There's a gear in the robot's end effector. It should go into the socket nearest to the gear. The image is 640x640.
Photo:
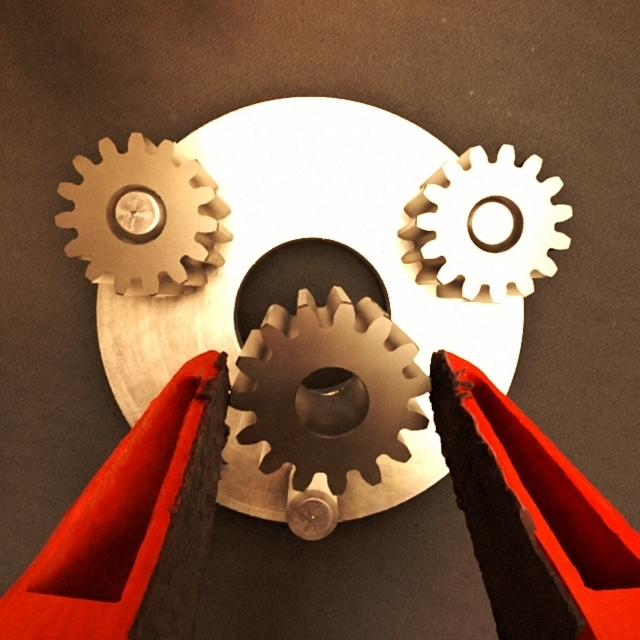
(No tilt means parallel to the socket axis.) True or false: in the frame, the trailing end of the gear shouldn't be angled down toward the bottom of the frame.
True

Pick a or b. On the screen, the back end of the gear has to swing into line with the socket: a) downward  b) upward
b

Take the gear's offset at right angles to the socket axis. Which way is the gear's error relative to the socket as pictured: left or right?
Right

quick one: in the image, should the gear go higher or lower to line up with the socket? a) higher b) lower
a

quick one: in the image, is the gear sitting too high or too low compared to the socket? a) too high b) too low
b

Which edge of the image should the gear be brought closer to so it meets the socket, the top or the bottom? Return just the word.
top
